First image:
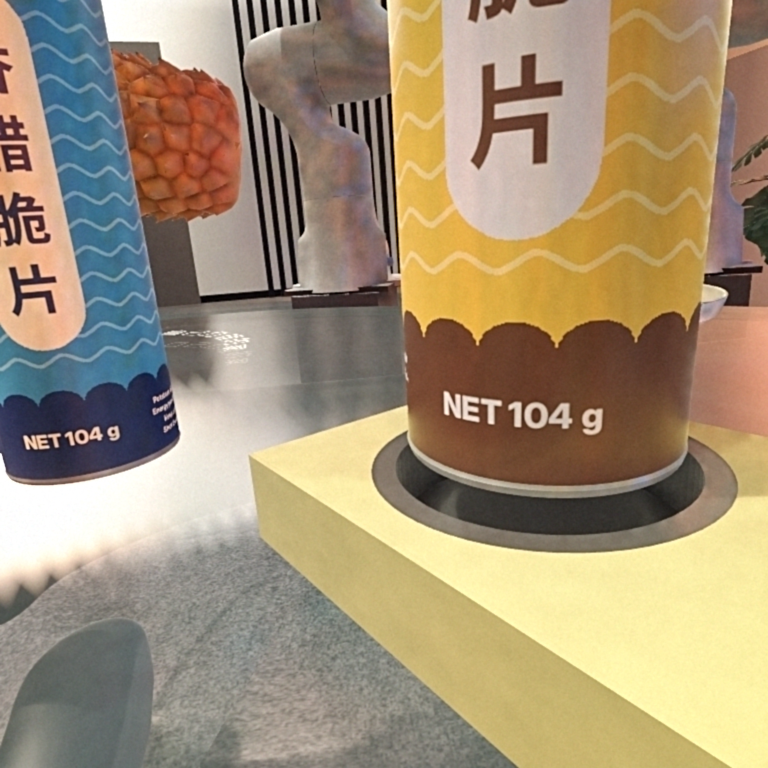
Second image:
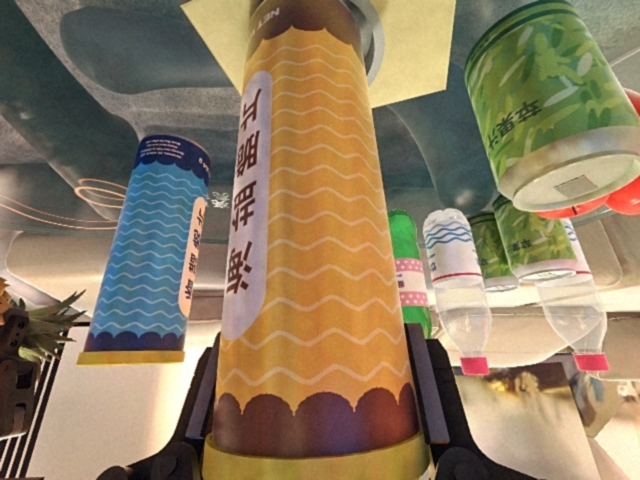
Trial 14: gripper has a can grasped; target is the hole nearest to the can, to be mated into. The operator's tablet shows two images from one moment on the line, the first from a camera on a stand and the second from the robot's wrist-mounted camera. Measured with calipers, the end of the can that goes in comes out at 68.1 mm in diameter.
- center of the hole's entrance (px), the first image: x=539, y=458
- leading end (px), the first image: x=538, y=436
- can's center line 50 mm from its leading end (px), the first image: x=542, y=237
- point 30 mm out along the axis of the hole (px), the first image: x=539, y=338
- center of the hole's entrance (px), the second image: x=317, y=58
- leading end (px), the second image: x=304, y=52
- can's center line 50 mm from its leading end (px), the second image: x=306, y=115
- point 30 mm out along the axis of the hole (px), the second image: x=318, y=93
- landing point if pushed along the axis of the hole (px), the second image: x=304, y=50
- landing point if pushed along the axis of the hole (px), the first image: x=538, y=444
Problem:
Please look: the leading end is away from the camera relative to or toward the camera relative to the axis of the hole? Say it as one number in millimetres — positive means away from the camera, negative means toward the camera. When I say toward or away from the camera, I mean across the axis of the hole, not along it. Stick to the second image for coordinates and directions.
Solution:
-5.1
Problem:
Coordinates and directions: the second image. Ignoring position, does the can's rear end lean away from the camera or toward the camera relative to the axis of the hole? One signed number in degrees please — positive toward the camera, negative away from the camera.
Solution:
1
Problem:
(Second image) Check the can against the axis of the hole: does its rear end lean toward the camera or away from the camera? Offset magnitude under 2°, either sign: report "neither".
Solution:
neither
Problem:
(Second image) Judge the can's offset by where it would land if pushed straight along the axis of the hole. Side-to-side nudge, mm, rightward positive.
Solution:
7.7 mm
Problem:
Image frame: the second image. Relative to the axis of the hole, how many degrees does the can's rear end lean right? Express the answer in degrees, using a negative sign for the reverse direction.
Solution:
1
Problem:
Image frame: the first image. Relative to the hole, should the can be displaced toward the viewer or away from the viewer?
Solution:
Toward the viewer
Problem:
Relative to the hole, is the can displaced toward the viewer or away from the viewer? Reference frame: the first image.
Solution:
Away from the viewer
